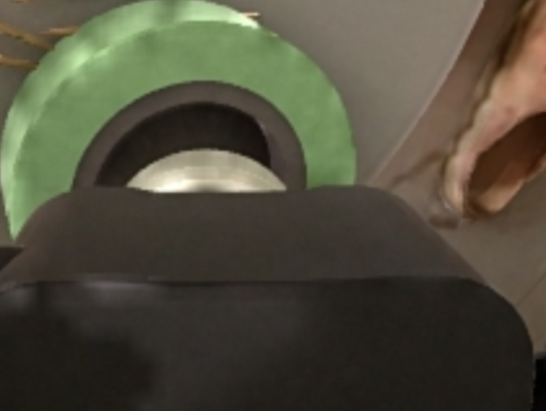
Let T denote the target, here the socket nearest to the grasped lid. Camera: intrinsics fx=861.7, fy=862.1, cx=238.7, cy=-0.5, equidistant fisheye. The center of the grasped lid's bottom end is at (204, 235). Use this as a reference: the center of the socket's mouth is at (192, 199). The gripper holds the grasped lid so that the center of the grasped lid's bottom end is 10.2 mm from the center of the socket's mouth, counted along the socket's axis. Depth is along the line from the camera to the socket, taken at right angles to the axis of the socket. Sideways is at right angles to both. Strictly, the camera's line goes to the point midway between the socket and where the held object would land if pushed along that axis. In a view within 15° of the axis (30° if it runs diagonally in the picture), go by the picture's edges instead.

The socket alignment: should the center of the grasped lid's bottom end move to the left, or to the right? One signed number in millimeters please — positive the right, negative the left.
+2.7
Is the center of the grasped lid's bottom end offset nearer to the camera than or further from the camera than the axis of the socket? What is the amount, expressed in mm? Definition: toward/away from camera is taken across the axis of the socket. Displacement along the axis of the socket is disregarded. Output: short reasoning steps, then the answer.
Leading end at (204, 235), socket at (192, 199)
Gap along the axis ≈ 10.2 mm
Pushed straight in, it lands at (192, 217)
Its miss has a component of 15.3 px further from the camera
Scale that way ≈ 3.38 px/mm
Offset = 15.3 / 3.38 = 4.5 mm
Final answer: Further, 4.5 mm
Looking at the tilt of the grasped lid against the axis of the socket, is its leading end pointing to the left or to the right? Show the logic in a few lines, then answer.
Leading end at (204, 235)
10 mm back along its center line: (206, 256)
If it were straight, that would be at (218, 254)
The difference has a component of 11.0 px to the left
At about 4.26 px/mm, that's 11.0 / 4.26 = 2.6 mm
Its back end leans asin(2.6 / 10) = 15° that way, so its leading end points to the right
Final answer: Right
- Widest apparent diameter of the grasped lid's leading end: 191 px
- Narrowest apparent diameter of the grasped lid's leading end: 163 px
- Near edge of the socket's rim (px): (139, 121)
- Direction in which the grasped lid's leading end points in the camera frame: [-0.06, -0.25, 0.97]
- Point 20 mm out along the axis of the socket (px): (218, 234)
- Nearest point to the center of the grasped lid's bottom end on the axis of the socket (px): (205, 216)
